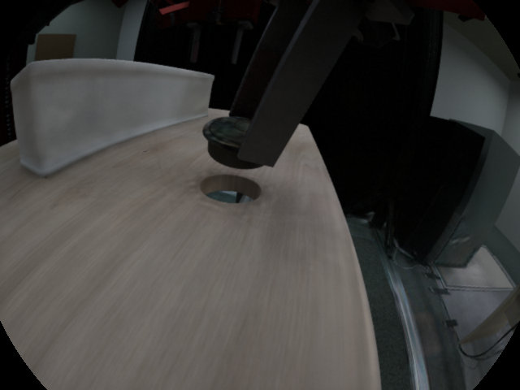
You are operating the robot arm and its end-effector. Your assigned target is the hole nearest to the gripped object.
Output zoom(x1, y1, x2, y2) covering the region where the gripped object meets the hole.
zoom(150, 100, 290, 240)
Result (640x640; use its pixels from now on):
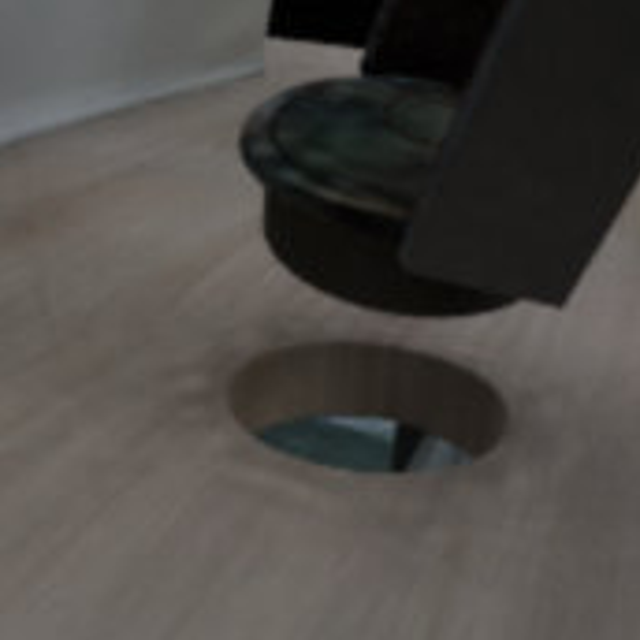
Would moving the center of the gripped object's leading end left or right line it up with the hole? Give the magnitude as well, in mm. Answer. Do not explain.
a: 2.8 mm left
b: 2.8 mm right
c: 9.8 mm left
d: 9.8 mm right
a
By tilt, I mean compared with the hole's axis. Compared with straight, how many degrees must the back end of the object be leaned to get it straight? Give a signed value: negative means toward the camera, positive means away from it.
+14.6°
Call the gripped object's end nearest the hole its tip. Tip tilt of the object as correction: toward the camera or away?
As correction, the tip should be tilted 14.6° toward the camera.
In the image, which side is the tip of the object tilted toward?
Left
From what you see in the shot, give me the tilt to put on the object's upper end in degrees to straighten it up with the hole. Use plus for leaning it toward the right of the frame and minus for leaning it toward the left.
-1.8°
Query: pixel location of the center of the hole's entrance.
(368, 396)
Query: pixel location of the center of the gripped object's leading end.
(407, 231)
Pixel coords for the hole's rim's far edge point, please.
(376, 340)
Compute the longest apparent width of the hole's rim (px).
282
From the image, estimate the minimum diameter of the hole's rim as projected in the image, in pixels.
130
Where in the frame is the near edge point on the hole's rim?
(359, 470)
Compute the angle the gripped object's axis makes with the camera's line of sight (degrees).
59.2
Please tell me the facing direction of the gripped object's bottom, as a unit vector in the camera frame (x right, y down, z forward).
[-0.21, 0.71, 0.67]
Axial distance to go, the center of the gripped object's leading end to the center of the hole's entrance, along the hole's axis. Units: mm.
27.5 mm
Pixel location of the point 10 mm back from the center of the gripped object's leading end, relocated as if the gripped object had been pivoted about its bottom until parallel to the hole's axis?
(417, 165)
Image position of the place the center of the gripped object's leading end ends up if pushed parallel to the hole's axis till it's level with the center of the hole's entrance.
(386, 398)
